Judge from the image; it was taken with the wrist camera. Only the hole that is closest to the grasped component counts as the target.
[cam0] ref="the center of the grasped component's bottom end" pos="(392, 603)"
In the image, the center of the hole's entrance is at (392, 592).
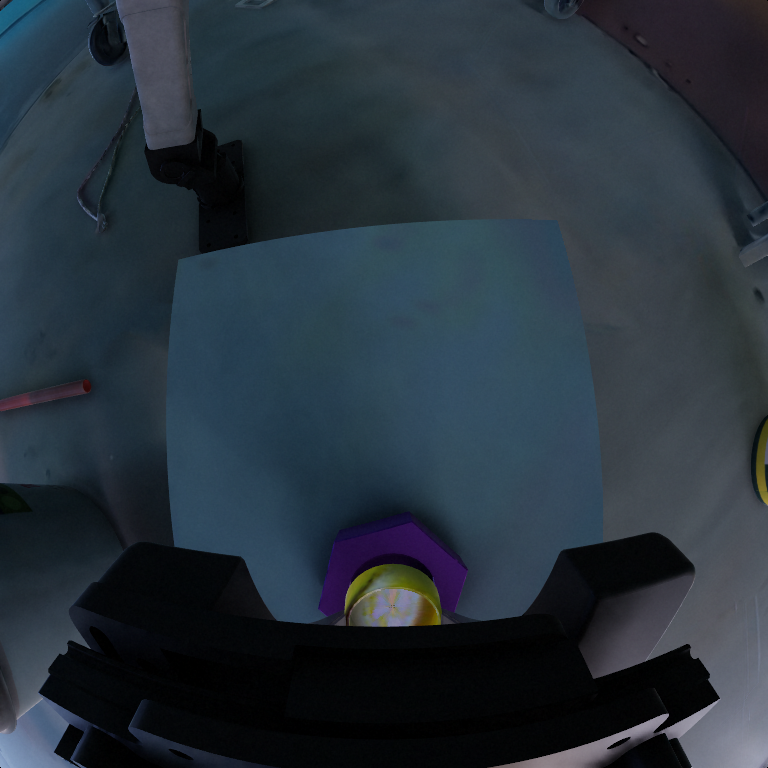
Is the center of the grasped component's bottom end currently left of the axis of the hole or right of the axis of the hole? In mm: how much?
0.3 mm left

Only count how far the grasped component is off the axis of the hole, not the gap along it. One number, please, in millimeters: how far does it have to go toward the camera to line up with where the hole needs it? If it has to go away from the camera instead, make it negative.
-3.2 mm

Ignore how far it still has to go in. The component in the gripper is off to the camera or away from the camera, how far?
To the camera, 3.2 mm.

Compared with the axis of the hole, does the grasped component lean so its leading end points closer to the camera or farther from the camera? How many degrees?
4 deg closer

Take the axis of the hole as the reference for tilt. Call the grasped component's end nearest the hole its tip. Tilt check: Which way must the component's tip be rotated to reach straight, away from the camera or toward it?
The tip must be rotated 4° away from the camera.

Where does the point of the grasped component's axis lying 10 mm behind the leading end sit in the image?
(393, 615)

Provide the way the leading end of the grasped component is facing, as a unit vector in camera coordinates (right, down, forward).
[-0.01, 0.06, 1.00]

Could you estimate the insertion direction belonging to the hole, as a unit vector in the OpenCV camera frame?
[0.00, 0.14, 0.99]

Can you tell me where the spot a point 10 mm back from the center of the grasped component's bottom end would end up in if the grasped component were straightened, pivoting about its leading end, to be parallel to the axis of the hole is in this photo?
(392, 614)

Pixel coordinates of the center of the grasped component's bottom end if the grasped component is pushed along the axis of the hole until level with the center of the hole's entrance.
(391, 586)

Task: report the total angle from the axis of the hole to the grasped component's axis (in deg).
4
